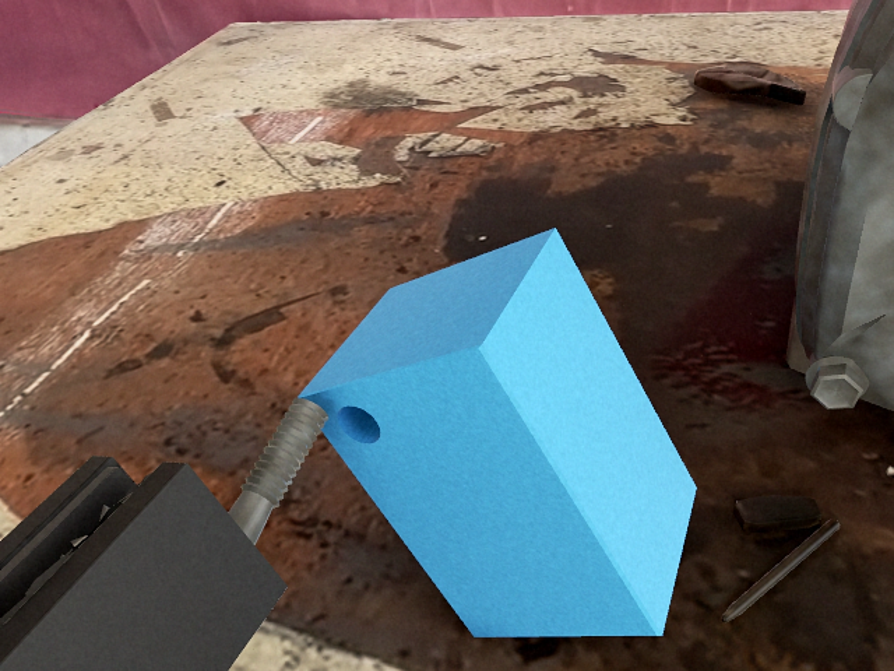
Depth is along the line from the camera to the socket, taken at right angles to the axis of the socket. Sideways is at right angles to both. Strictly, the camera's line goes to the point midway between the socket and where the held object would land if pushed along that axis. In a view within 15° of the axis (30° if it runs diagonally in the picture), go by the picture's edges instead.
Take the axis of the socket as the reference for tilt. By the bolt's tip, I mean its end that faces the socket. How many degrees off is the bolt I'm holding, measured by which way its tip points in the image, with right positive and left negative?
-7.9°
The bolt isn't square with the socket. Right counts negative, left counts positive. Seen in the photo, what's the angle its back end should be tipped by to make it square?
7.9°
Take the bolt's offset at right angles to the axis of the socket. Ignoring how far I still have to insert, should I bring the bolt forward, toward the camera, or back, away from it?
I should bring it back.
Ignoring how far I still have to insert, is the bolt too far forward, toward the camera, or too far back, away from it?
It's too far forward.
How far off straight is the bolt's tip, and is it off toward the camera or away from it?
14.2°, toward the camera
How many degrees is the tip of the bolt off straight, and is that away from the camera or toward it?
14.2°, toward the camera
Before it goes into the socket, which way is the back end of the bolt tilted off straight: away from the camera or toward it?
The back end is tilted 14.2° away from the camera.
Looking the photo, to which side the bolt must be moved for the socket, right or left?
Right
